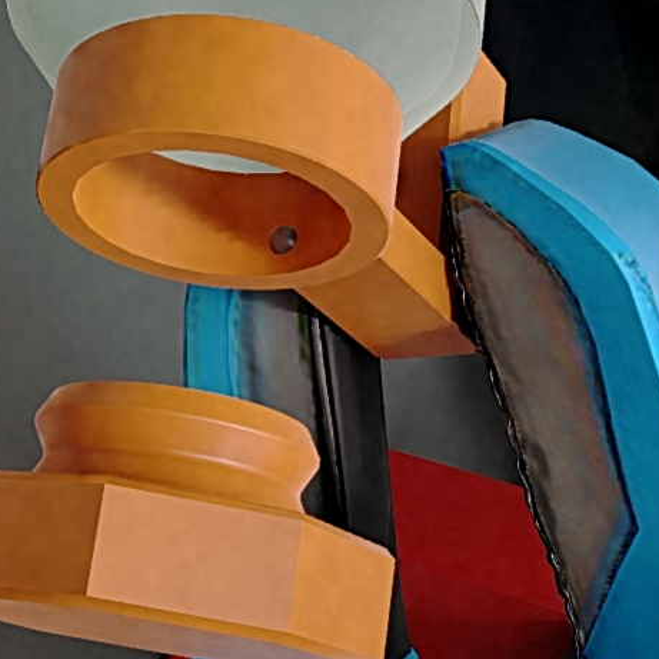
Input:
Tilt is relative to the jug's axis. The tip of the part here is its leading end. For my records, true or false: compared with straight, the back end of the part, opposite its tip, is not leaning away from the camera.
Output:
False
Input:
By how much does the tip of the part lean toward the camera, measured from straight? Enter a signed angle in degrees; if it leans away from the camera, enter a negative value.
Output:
6°
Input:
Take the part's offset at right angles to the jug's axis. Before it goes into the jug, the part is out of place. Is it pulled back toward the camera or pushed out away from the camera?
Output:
Pulled back
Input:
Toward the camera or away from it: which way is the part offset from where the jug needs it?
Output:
Toward
